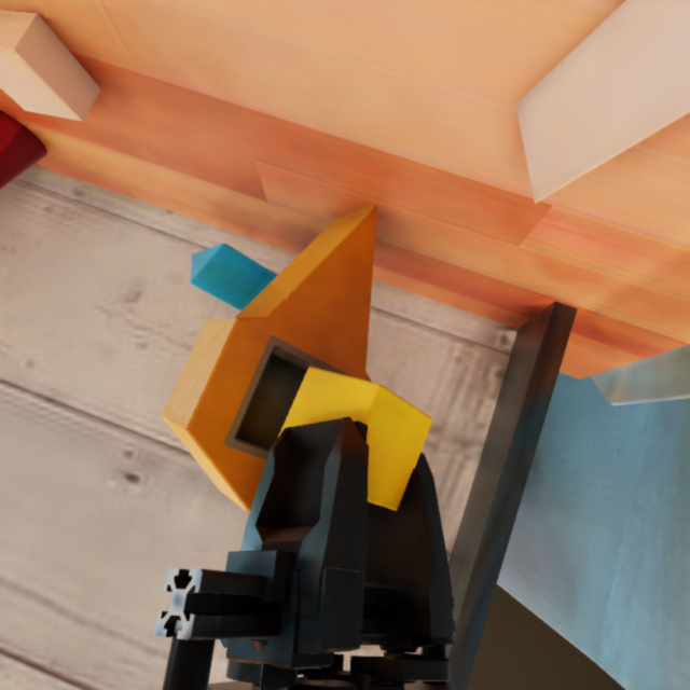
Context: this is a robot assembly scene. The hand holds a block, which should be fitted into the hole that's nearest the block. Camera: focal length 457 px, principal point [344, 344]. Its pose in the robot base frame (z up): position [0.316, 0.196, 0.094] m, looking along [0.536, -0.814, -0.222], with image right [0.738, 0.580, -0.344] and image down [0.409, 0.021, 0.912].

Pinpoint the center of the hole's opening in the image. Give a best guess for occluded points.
[295, 408]
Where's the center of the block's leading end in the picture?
[319, 424]
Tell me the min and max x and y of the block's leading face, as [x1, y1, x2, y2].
[267, 365, 363, 478]
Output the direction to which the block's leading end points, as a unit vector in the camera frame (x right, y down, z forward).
[-0.71, -0.13, 0.69]
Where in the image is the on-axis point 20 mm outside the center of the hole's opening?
[327, 417]
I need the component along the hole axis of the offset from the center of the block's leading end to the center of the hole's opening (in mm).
17.0 mm
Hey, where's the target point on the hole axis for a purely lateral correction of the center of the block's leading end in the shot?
[321, 416]
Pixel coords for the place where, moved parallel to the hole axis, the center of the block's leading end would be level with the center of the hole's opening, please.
[293, 416]
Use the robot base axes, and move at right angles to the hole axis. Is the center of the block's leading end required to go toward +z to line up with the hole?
No
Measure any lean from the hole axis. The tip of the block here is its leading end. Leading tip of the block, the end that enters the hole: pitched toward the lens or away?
Toward the lens
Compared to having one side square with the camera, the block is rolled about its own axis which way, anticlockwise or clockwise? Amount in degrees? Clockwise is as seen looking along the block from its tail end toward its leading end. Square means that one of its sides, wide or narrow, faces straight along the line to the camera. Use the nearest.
Clockwise, 3 degrees
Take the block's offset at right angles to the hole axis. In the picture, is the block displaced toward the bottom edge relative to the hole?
Yes
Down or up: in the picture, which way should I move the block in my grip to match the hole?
up
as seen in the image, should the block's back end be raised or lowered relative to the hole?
it should be raised.
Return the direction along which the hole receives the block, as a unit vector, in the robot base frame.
[0.00, -1.00, 0.00]
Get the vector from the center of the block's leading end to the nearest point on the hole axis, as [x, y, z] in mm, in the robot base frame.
[-0.4, 0.0, -2.8]
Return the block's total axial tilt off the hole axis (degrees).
12 degrees
